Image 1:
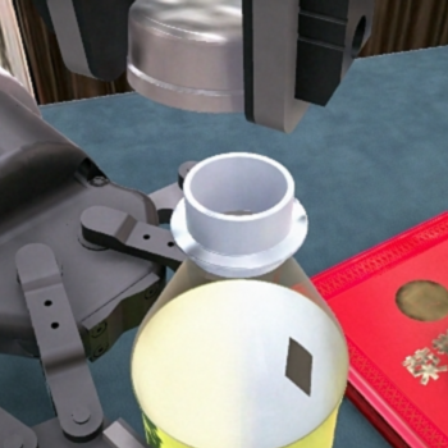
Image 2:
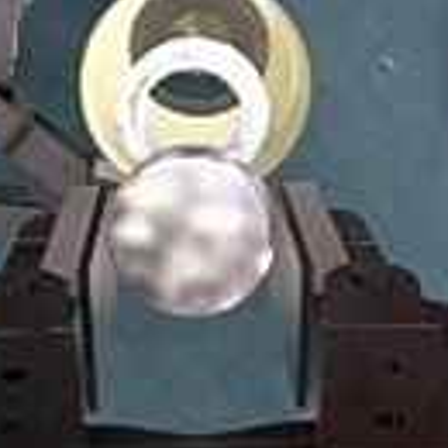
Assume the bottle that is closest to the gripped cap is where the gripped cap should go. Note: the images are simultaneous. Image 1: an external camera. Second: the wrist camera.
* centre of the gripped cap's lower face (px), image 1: [207, 80]
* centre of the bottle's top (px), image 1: [239, 183]
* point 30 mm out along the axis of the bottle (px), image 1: [238, 60]
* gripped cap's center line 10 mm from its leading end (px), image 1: [210, 24]
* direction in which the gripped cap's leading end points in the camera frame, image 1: [-0.11, 0.83, 0.55]
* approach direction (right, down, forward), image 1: [-0.04, 0.74, 0.67]
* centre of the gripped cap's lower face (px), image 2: [192, 225]
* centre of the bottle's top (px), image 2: [192, 121]
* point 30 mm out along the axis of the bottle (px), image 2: [191, 150]
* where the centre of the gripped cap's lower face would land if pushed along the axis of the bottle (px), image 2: [193, 183]
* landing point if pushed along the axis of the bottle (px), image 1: [213, 217]
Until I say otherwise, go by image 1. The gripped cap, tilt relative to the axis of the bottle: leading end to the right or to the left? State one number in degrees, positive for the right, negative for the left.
-5
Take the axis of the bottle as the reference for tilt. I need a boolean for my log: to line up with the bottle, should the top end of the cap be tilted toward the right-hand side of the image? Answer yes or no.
no
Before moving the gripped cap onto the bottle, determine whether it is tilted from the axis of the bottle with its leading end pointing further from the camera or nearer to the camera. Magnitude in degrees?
nearer, 8°
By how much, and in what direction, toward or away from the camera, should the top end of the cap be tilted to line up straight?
8° toward the camera
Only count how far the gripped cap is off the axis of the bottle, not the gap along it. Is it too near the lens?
Yes
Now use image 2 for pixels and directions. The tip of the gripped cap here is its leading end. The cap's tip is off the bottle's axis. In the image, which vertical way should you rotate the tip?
Up
